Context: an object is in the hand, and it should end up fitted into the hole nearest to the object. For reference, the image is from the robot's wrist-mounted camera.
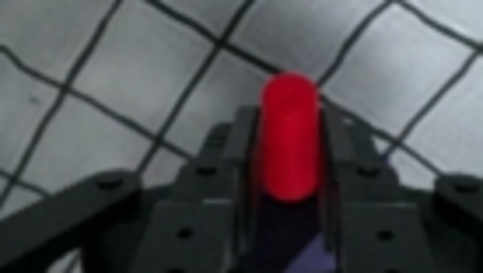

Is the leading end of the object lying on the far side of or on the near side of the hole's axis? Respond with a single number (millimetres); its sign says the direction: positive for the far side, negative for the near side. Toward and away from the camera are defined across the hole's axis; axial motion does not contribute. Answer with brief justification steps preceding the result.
Leading end at (290, 176), hole at (293, 185)
Gap along the axis ≈ 5.5 mm
Pushed straight in, it lands at (291, 192)
Its miss has a component of 6.2 px to the near side
Scale that way ≈ 2.25 px/mm
Offset = 6.2 / 2.25 = 2.8 mm
Answer: -2.8

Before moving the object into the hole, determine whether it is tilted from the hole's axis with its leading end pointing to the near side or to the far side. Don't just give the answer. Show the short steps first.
Leading end at (290, 176)
30 mm back along its center line: (290, 107)
If it were straight, that would be at (286, 88)
The difference has a component of 15.5 px to the near side
At about 1.92 px/mm, that's 15.5 / 1.92 = 8.1 mm
Its back end leans asin(8.1 / 30) = 16° that way, so its leading end points to the far side
Answer: far side

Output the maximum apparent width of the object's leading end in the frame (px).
54 px

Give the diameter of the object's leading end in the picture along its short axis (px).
47 px

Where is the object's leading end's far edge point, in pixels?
(290, 154)

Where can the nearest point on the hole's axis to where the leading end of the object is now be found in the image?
(293, 170)
